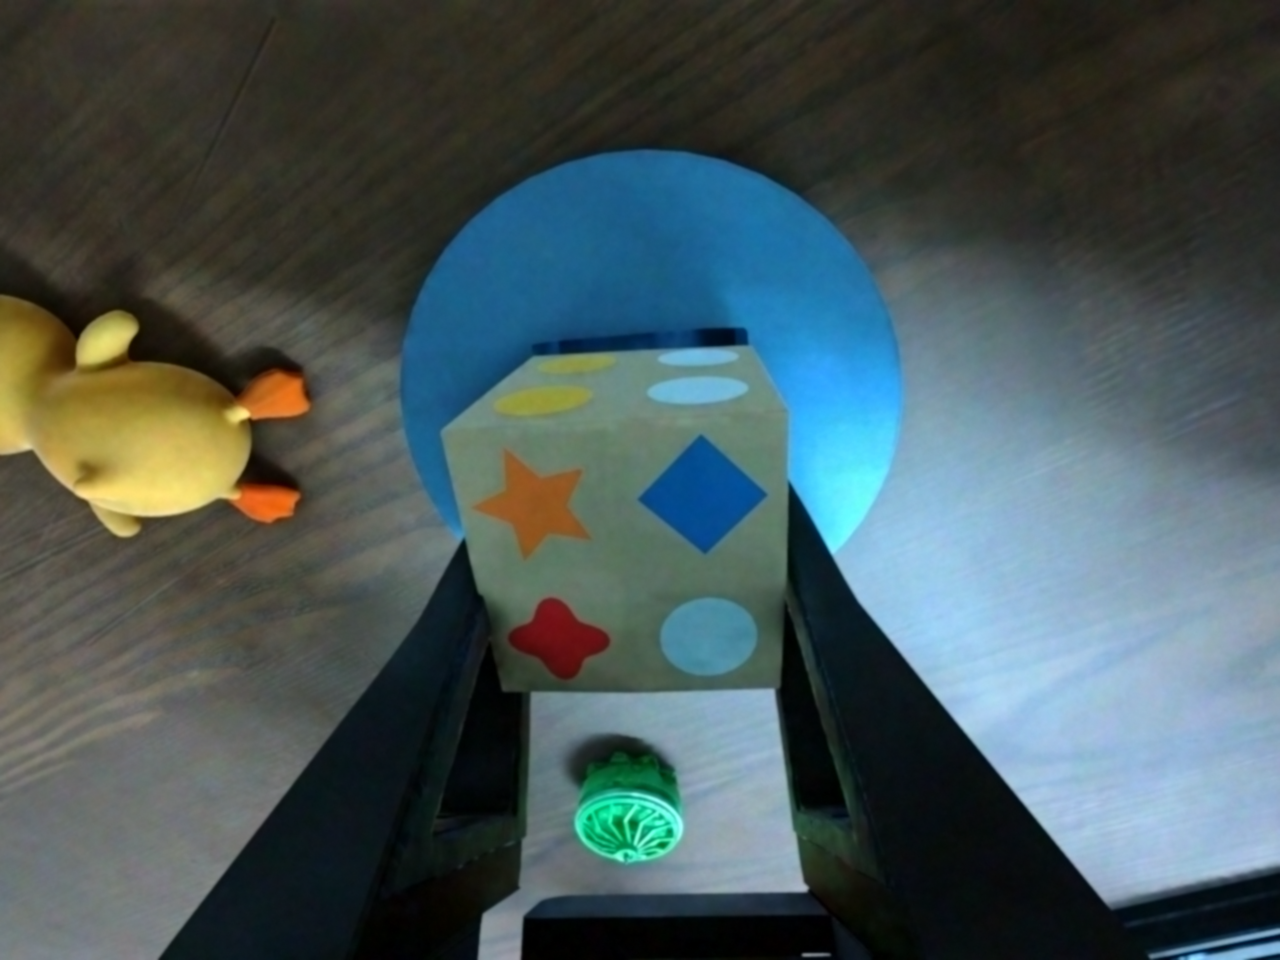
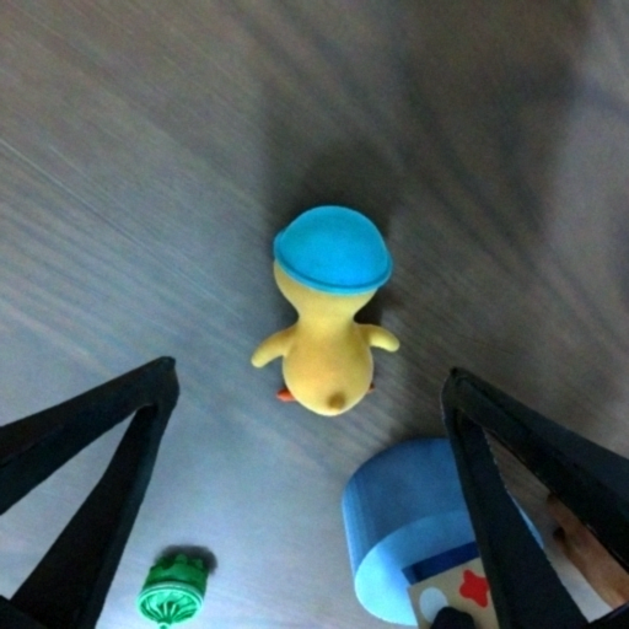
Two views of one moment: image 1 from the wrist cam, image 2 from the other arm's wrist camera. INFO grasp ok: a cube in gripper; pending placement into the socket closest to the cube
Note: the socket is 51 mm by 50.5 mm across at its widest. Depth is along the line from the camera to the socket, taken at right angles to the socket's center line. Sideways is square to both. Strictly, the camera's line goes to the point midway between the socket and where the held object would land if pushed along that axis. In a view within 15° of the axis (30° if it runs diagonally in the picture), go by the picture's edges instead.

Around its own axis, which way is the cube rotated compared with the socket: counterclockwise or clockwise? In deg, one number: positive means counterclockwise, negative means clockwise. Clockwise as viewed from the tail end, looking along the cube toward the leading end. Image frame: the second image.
-1
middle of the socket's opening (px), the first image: (646, 436)
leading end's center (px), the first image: (646, 453)
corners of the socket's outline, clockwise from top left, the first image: (529, 340), (750, 325), (747, 520), (560, 527)
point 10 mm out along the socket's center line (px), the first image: (644, 453)
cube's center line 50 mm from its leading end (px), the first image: (627, 573)
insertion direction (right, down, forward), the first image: [0.05, -0.46, 0.89]
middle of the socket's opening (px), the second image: (449, 575)
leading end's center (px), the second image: (454, 590)
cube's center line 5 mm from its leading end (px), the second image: (458, 600)
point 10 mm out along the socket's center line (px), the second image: (457, 594)
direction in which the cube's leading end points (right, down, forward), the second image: [-0.10, -0.34, 0.94]
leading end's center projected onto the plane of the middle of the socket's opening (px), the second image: (448, 575)
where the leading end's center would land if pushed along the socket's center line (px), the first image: (647, 440)

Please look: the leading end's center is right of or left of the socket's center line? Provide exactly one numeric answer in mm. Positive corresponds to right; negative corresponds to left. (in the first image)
0

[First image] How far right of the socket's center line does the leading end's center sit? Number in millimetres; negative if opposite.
0
